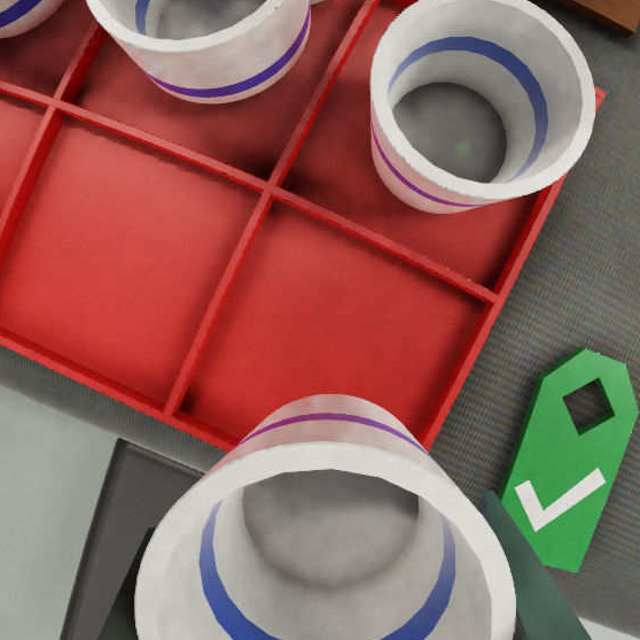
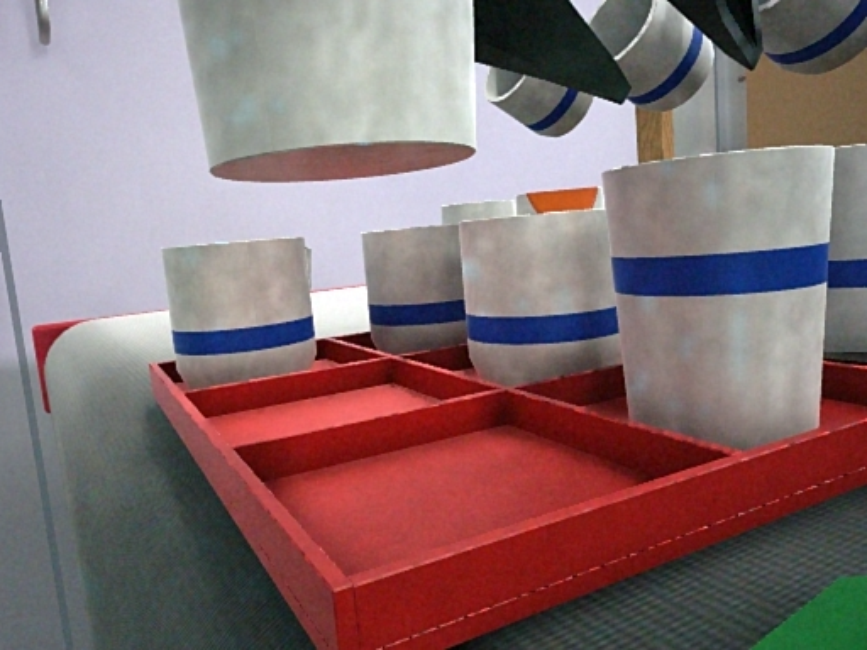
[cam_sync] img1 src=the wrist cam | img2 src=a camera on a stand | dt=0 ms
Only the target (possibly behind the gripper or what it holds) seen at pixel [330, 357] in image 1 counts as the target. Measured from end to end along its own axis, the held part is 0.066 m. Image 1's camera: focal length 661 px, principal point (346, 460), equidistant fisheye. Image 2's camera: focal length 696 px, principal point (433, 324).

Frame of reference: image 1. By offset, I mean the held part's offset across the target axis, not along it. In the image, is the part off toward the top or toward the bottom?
Bottom
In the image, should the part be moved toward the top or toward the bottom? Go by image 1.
Top
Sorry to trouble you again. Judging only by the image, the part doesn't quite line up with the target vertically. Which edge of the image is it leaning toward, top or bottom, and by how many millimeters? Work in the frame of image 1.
Bottom, 24.1 mm
